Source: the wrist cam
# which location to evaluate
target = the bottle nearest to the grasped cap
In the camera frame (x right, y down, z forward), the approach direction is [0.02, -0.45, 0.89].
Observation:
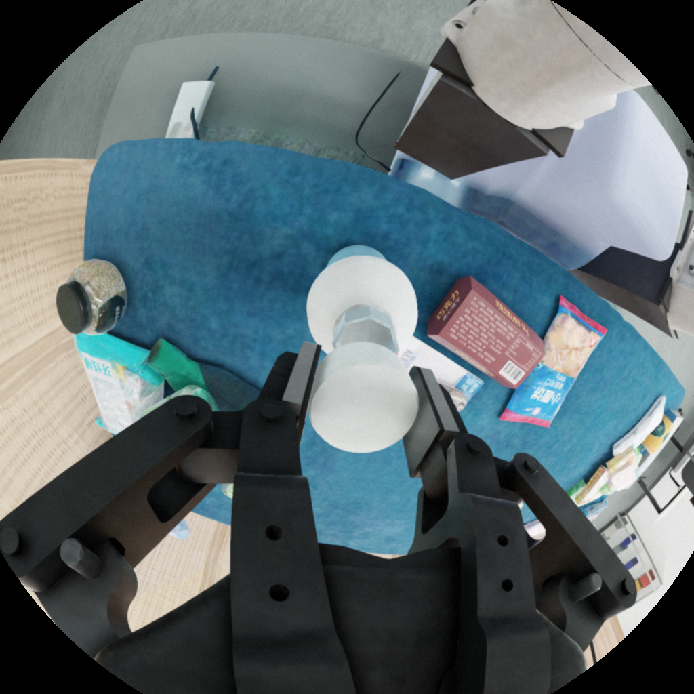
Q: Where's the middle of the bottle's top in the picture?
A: x=365, y=347

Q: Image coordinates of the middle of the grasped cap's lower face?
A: x=360, y=387

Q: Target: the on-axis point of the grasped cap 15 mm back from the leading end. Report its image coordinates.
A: x=364, y=409

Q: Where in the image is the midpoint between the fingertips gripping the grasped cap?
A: x=362, y=385

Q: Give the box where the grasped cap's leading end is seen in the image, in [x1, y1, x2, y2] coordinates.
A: [312, 341, 408, 426]

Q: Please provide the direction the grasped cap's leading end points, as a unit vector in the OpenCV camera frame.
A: [-0.03, -0.35, 0.93]

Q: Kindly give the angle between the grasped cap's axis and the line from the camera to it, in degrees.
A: 29 deg

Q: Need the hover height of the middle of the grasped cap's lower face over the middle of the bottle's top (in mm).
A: 27 mm

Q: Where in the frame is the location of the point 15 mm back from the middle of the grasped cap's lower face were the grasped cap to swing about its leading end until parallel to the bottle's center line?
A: x=361, y=413

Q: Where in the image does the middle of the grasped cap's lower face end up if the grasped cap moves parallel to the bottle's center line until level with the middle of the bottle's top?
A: x=359, y=353

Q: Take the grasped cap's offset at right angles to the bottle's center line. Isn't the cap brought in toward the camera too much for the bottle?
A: No

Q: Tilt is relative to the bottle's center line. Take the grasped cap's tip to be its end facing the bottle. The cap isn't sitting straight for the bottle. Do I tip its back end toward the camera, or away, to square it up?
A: Away

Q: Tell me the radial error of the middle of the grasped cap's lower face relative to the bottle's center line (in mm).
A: 4 mm
